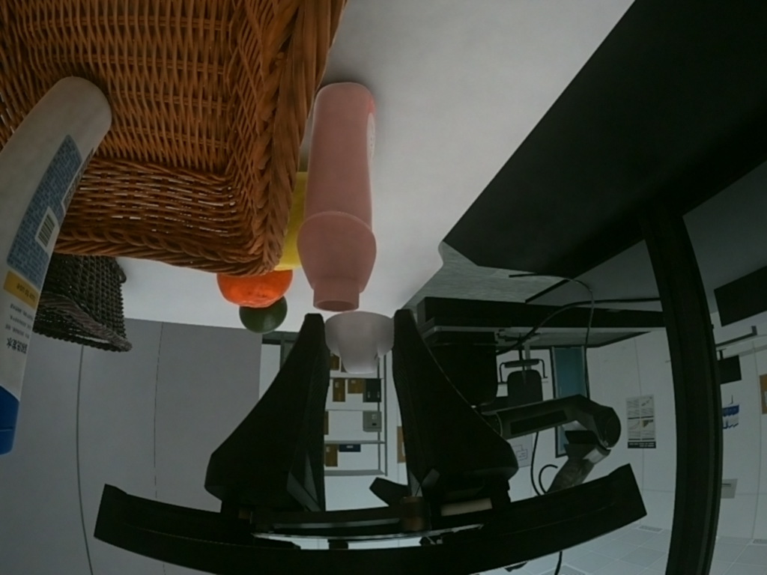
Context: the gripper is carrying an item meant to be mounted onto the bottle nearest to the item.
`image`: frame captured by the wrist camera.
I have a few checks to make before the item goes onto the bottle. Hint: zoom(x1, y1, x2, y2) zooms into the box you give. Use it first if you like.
zoom(290, 250, 460, 420)
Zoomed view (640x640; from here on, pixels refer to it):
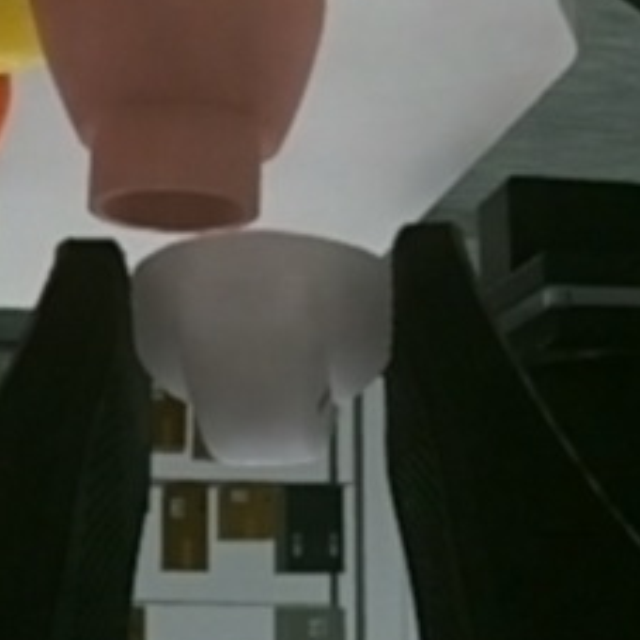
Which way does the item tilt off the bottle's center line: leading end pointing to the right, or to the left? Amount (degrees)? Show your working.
Leading end at [264, 279]
10 mm back along its center line: [263, 370]
If it were straight, that would be at [263, 373]
The difference has a component of 0.7 px to the left
At about 9.74 px/mm, that's 0.7 / 9.74 = 0.1 mm
Its rear end leans asin(0.1 / 10) = 1° that way, so its leading end points to the right
Answer: 1° right
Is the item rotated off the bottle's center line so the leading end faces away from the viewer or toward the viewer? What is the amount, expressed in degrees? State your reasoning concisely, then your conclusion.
If it were straight, the item would be seen about 77° from end-on
It's seen about 68° from end-on
Its rear end leans 77 - 68 = 9° toward the viewer, so its leading end points away from the viewer
Answer: 9° away
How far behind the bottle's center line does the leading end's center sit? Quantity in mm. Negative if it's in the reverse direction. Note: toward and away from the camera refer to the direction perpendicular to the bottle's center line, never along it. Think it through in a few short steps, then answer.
Leading end at [264, 279], bottle at [174, 211]
Gap along the axis ≈ 8.1 mm
Pushed straight on, it lands at [265, 205]
Its miss has a component of 8.0 px toward the viewer
Scale that way ≈ 2.6 px/mm
Offset = 8.0 / 2.6 = 3.1 mm
Answer: -3.1
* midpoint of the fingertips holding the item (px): [262, 304]
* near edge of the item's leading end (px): [270, 224]
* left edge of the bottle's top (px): [86, 209]
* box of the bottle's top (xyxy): [86, 185, 261, 234]
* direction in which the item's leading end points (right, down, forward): [-0.02, -0.88, 0.47]
